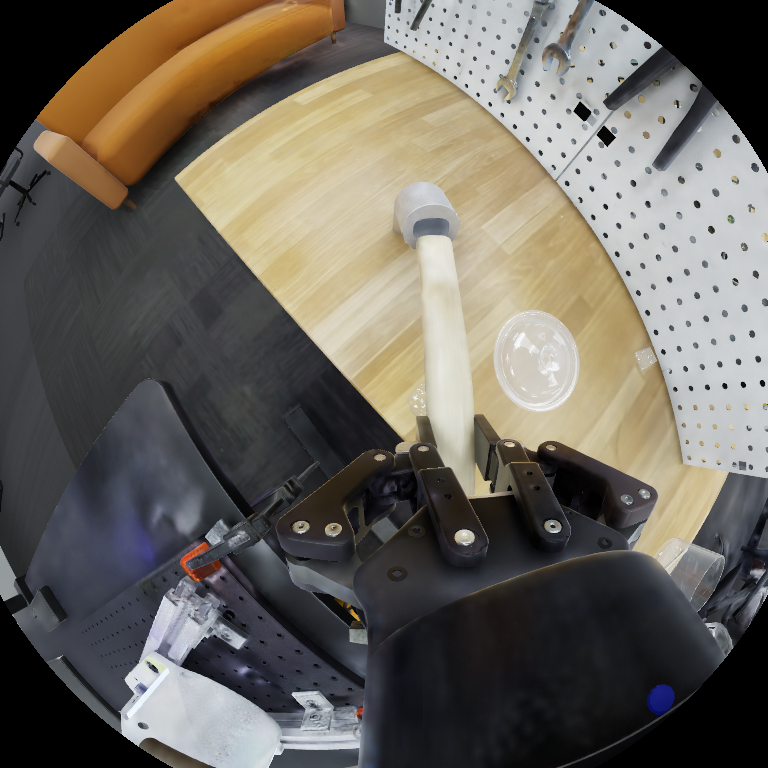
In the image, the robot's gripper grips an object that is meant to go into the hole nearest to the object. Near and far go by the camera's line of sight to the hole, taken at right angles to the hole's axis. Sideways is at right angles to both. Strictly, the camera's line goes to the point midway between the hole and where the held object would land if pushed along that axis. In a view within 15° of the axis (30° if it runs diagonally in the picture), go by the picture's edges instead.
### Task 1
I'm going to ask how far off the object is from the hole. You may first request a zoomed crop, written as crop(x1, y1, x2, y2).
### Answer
crop(350, 140, 530, 320)
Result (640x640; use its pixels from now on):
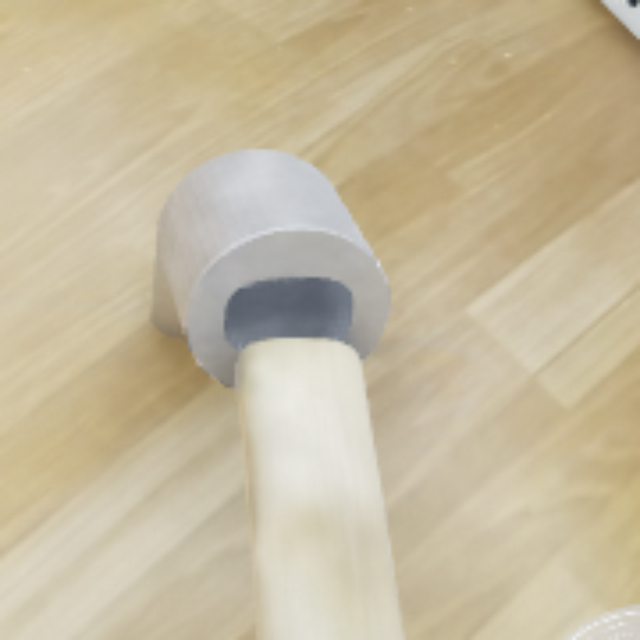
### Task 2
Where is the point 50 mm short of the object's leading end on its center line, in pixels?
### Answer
[319, 545]
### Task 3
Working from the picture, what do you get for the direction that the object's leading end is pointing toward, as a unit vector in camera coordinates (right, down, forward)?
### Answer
[0.00, -0.94, 0.33]
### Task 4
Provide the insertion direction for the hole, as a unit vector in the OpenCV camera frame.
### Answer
[-0.12, -0.88, 0.46]
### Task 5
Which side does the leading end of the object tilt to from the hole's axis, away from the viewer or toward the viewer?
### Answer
toward
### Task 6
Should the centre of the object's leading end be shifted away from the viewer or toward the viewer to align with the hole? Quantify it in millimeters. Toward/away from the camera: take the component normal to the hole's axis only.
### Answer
toward, 11.7 mm
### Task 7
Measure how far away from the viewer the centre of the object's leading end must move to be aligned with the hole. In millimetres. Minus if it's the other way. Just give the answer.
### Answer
-11.7
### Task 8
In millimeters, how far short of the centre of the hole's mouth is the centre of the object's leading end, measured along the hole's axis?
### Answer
2.4 mm
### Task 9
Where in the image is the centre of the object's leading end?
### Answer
[297, 366]
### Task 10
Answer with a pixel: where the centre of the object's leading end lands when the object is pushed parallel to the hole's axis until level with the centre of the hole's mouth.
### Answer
[294, 360]
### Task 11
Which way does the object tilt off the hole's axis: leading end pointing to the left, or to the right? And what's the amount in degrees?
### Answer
right, 10°
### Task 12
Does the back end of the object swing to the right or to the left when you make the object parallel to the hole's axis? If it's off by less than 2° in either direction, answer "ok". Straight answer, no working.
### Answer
right
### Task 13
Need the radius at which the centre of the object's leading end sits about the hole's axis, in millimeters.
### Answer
12.0 mm
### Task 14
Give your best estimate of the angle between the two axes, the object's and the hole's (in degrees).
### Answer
11°
